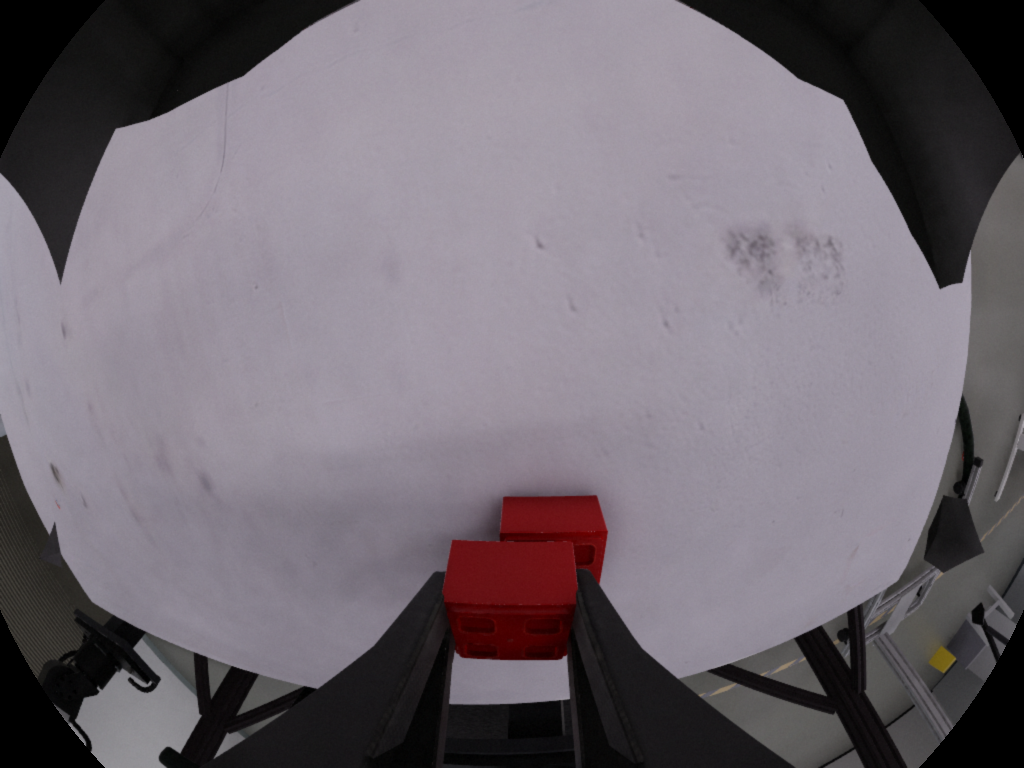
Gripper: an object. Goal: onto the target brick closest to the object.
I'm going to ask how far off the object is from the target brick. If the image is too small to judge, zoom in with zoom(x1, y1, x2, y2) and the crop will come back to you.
zoom(420, 440, 740, 760)
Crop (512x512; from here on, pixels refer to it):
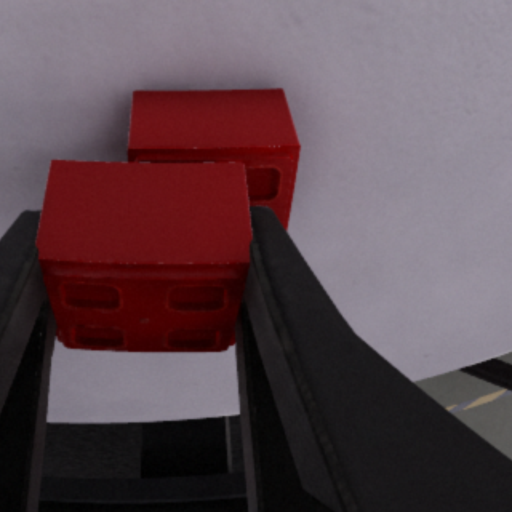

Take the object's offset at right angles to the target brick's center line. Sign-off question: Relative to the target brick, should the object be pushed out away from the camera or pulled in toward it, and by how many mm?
Out away from the camera, 6 mm

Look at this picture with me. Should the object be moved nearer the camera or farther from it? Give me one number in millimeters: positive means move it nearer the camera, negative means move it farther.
-6 mm

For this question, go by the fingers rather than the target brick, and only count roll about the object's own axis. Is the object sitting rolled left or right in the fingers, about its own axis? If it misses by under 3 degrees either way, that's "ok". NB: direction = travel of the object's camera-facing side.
ok

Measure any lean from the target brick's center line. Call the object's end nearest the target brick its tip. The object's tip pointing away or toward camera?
toward
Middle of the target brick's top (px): (211, 216)
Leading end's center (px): (148, 216)
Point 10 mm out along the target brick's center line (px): (214, 254)
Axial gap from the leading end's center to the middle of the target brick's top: 5 mm
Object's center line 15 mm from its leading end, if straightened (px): (145, 280)
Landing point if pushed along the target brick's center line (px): (148, 196)
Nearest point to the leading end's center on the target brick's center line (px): (213, 235)
